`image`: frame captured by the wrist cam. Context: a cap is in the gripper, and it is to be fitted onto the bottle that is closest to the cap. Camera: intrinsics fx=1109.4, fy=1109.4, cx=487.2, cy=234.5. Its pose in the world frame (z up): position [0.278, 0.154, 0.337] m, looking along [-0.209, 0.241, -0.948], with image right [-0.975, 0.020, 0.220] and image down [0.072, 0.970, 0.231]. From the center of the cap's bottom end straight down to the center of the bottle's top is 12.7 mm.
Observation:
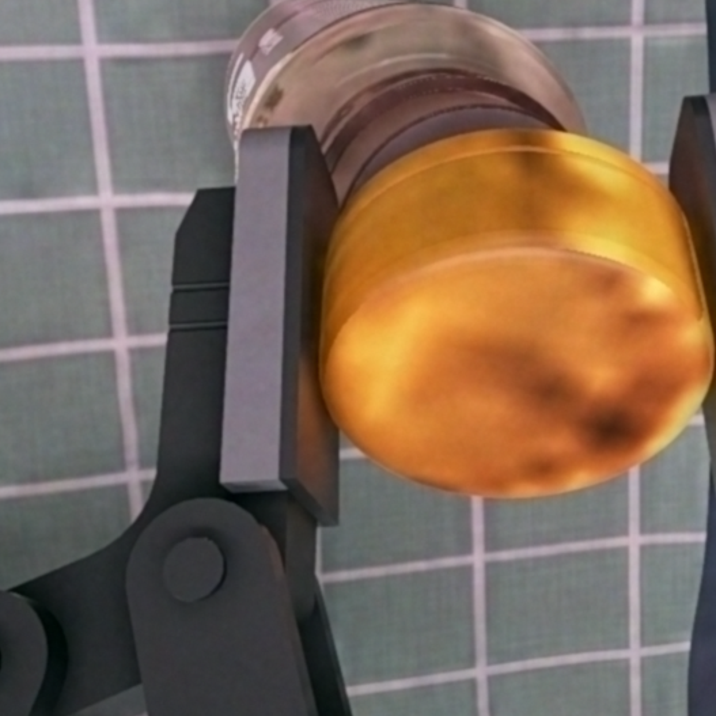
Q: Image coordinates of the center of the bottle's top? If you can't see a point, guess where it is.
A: (478, 248)
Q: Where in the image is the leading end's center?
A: (509, 273)
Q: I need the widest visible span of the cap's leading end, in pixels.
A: 366
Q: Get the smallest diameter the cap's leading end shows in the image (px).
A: 261
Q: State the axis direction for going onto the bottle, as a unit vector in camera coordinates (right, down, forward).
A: [-0.22, -0.23, 0.95]
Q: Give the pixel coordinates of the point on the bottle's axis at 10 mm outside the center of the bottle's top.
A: (498, 270)
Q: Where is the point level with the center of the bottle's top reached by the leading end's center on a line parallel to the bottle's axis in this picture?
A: (484, 245)
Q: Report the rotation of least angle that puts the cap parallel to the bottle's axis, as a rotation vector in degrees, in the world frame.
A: [29, -10, 0]
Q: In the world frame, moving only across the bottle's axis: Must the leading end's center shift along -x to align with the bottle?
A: No
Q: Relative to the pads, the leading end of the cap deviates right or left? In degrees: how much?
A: 0.0 deg
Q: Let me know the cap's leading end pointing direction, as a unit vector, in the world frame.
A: [-0.16, -0.48, -0.86]
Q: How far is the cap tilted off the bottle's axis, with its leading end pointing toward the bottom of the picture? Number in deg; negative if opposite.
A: -28.8
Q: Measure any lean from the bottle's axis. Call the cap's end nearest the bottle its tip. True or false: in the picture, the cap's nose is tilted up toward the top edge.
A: True
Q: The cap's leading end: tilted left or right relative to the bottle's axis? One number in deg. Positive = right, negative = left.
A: 8.8
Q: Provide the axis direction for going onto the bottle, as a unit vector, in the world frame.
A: [0.00, 0.00, -1.00]
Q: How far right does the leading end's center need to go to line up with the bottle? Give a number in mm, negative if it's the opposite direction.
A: -1
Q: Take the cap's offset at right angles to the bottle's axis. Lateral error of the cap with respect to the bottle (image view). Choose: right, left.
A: Right
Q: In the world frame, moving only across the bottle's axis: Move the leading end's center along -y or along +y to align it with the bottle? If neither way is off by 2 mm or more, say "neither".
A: neither
